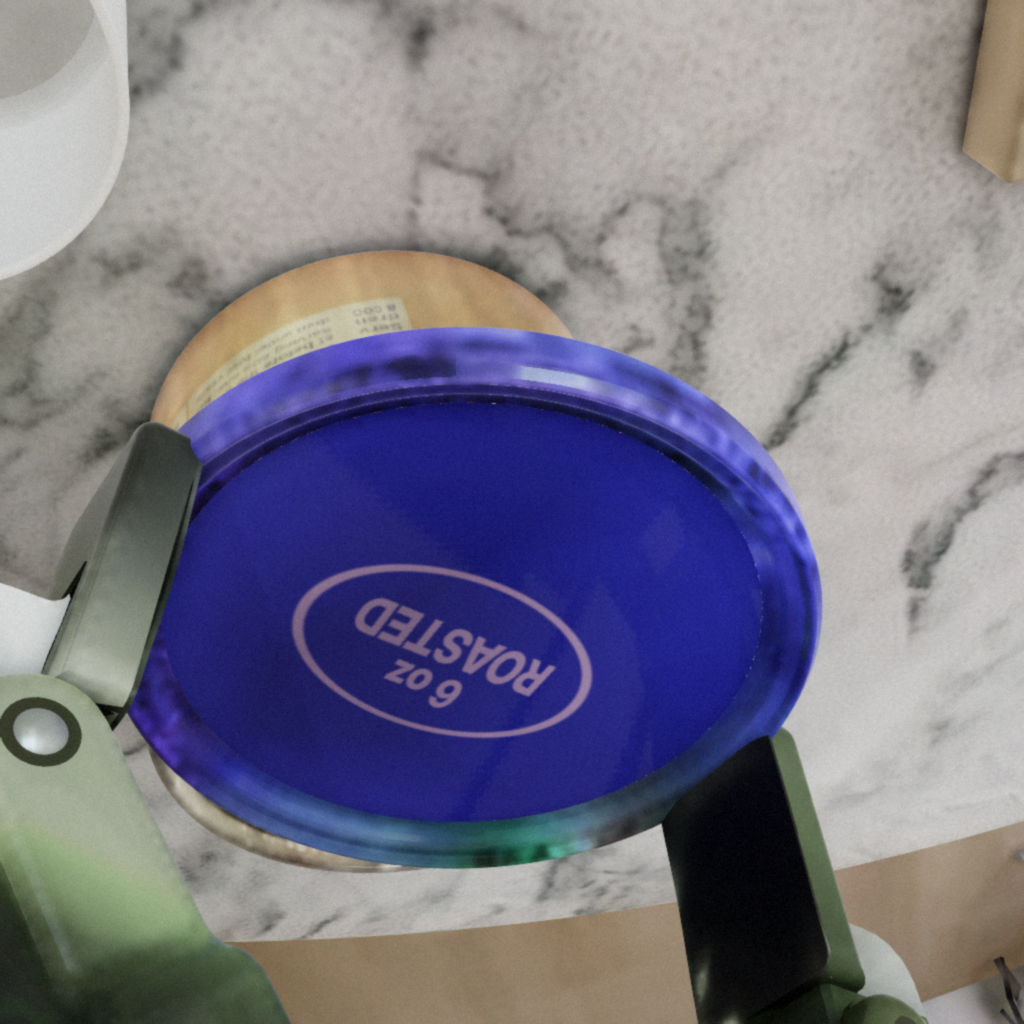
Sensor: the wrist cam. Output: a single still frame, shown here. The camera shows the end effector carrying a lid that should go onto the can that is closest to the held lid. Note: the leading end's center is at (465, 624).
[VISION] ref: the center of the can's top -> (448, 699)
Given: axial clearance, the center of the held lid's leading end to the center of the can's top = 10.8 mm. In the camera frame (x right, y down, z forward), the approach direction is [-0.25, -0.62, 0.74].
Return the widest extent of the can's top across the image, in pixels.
590

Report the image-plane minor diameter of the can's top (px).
388

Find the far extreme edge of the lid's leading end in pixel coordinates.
(518, 825)

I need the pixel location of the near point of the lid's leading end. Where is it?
(387, 329)

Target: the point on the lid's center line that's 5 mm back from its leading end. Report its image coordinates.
(465, 654)

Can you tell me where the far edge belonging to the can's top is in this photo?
(496, 855)

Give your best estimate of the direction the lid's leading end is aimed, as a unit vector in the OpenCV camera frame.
[-0.04, -0.64, 0.77]

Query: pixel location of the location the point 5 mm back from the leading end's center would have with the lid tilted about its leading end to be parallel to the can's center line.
(474, 653)

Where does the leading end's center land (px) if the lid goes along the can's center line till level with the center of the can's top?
(447, 567)

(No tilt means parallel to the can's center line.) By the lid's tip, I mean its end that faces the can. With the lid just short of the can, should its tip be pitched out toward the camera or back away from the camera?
Out toward the camera

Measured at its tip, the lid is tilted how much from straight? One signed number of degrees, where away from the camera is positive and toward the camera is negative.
+2°

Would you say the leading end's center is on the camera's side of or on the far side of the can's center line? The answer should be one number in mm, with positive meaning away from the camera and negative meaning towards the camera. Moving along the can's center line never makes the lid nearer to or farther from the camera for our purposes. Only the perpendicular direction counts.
-25.8

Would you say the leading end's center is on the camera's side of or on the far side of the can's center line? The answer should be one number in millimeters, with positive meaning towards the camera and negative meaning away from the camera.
25.8

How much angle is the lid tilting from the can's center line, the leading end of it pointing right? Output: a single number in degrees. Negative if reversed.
12

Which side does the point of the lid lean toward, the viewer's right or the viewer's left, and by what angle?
The viewer's right, 12°
